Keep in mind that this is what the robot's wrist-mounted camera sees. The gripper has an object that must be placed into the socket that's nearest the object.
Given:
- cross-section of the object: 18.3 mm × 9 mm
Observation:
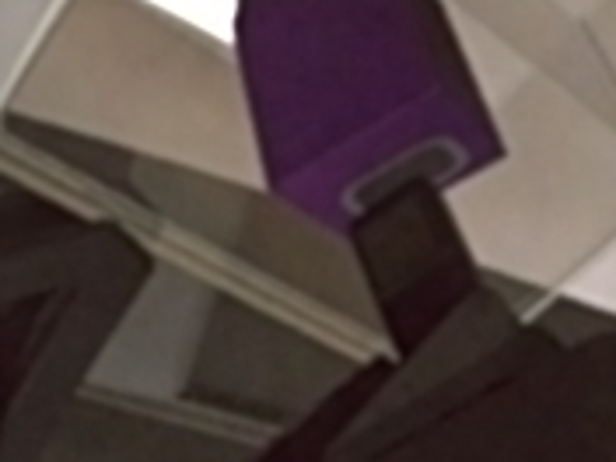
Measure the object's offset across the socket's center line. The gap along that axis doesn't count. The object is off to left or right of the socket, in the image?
Left

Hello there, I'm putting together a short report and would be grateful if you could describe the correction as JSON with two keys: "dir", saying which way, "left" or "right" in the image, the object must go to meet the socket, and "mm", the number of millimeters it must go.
{"dir": "right", "mm": 3.8}

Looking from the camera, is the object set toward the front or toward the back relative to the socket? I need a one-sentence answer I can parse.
It is set toward the front.

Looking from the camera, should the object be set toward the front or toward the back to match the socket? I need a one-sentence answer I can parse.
It should be set toward the back.

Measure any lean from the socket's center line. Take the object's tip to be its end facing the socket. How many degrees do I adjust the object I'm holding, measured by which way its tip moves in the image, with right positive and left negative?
5°
